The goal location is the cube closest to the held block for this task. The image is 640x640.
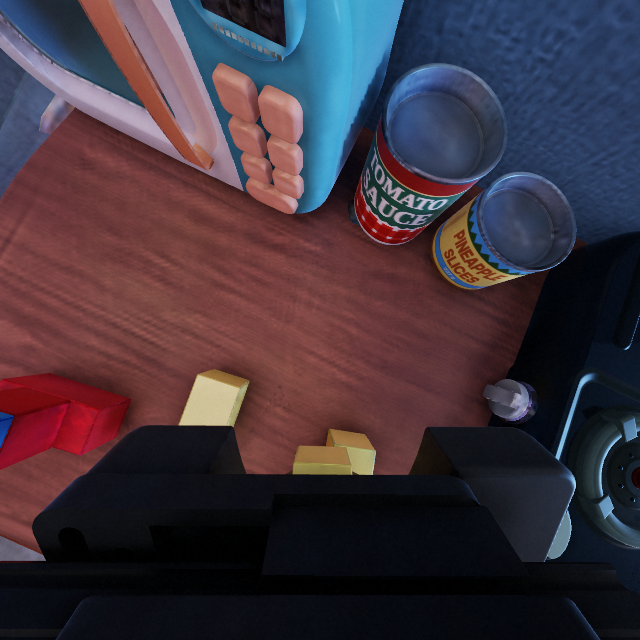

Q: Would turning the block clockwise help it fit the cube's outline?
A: Yes.

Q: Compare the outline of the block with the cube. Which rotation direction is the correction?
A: Clockwise

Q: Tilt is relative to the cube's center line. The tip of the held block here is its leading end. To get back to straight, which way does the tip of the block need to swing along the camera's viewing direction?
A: Toward the camera

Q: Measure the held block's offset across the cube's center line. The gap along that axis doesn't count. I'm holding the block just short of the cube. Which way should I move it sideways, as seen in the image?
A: Right.

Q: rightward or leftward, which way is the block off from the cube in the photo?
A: leftward

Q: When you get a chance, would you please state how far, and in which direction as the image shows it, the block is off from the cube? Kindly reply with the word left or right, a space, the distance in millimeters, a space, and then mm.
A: left 18.1 mm

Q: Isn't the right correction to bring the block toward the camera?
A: No
